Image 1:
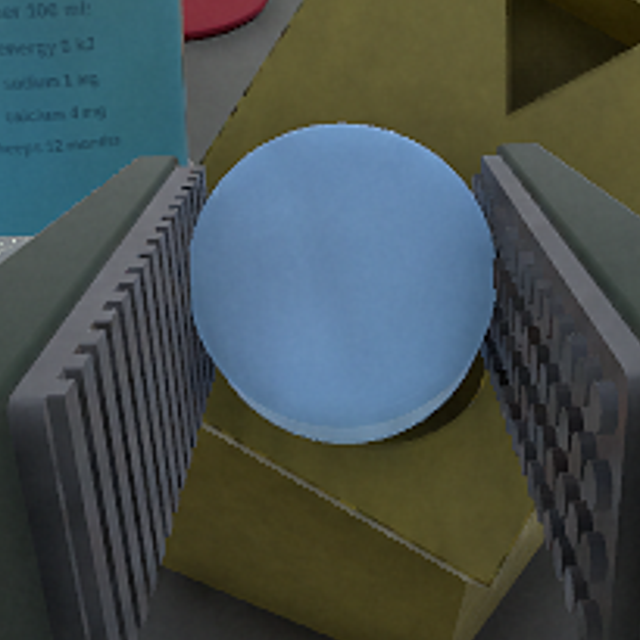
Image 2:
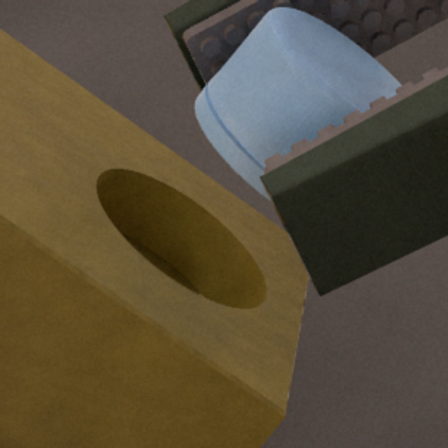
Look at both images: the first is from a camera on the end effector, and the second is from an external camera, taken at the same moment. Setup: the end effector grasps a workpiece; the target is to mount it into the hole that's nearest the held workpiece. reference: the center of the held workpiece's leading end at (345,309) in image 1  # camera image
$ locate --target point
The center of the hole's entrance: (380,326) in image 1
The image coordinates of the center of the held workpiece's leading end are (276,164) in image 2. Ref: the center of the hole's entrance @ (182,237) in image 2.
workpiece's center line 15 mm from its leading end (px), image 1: (343,279)
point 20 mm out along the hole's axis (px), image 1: (384,290)
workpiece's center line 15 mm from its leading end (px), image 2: (338,90)
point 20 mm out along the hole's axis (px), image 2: (257,140)
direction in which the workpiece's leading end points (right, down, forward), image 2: [-0.61, 0.71, 0.34]
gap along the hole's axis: 19.6 mm
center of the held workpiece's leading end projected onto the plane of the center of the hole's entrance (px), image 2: (202,259)
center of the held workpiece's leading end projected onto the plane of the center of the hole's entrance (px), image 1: (347,342)
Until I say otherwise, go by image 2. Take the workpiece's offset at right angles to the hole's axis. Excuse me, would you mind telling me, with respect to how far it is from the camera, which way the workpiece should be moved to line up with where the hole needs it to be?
Farther from the camera
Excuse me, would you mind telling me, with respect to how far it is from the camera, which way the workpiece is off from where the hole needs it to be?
Too near the camera
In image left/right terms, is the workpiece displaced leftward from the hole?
No
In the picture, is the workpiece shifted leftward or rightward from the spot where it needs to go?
It's shifted rightward.
